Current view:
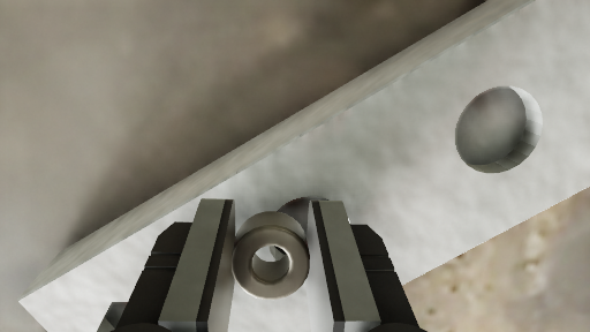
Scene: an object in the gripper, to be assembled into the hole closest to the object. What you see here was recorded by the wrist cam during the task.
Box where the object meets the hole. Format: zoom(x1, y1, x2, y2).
zoom(160, 92, 400, 332)
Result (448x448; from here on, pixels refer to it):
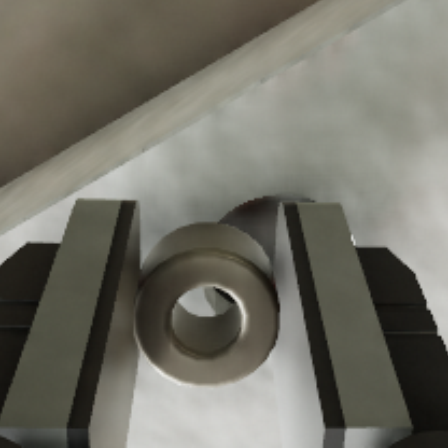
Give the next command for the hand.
Tilt the object's back end 6.2 degrees farther from the camera, pivoting on its leading end. Move the object 0.93 cm right. Then slide it straight in.
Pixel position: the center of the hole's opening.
(278, 268)
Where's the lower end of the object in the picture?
(206, 285)
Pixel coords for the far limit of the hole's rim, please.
(286, 338)
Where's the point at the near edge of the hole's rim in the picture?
(270, 194)
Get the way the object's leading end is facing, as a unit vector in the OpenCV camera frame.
[-0.05, -0.21, 0.98]
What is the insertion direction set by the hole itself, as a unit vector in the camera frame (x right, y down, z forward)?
[-0.07, -0.31, 0.95]
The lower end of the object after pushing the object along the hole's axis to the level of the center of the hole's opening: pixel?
(206, 277)
